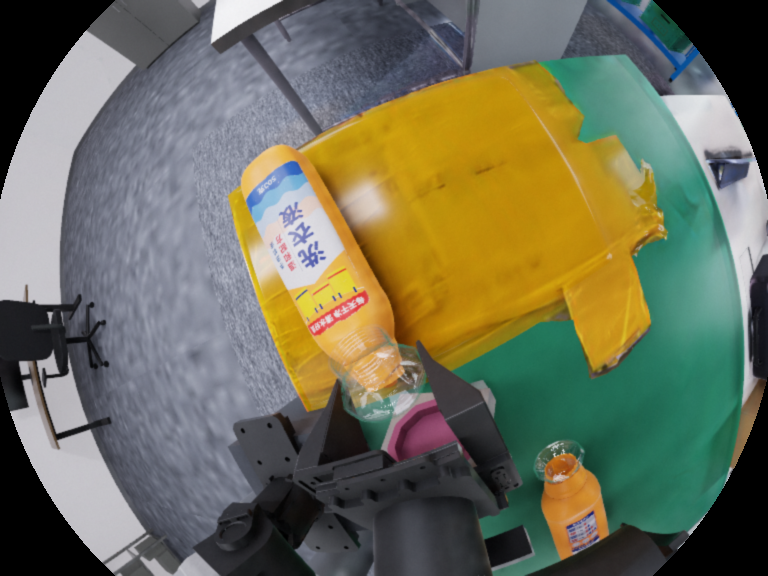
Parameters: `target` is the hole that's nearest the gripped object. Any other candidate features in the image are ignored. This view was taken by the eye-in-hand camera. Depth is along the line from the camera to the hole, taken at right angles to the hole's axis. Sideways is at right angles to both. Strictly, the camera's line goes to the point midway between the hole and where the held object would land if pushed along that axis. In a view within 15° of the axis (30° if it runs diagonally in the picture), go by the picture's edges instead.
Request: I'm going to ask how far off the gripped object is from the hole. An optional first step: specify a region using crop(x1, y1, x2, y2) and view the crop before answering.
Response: crop(280, 290, 490, 500)
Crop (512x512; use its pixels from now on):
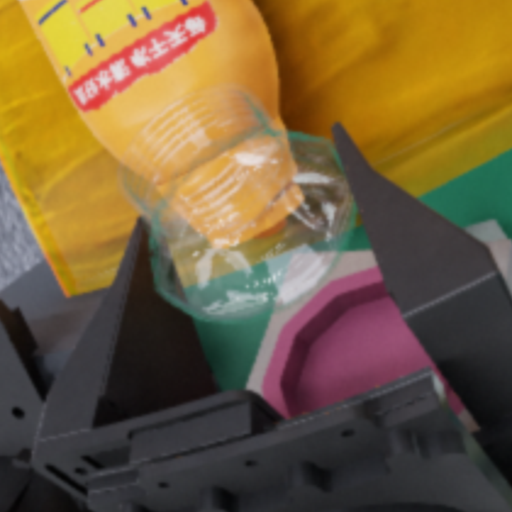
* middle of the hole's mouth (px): (366,363)
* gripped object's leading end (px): (261,236)
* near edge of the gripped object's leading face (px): (318,290)
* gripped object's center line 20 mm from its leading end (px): (227,194)
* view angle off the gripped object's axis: 48 degrees
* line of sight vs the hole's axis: 34 degrees
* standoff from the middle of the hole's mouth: 65 mm
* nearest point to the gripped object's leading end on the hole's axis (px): (269,273)
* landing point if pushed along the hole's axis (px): (355,330)
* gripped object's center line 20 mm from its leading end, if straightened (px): (224,197)

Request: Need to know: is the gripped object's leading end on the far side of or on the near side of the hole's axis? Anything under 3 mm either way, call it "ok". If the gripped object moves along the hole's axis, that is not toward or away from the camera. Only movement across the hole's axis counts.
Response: far side

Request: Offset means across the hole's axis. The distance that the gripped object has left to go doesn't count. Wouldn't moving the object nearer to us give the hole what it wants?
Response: Yes

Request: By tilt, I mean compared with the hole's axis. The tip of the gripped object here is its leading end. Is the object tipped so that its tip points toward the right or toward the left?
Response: Its tip points toward the left.

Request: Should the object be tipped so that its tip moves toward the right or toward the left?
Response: Its tip should move toward the right.
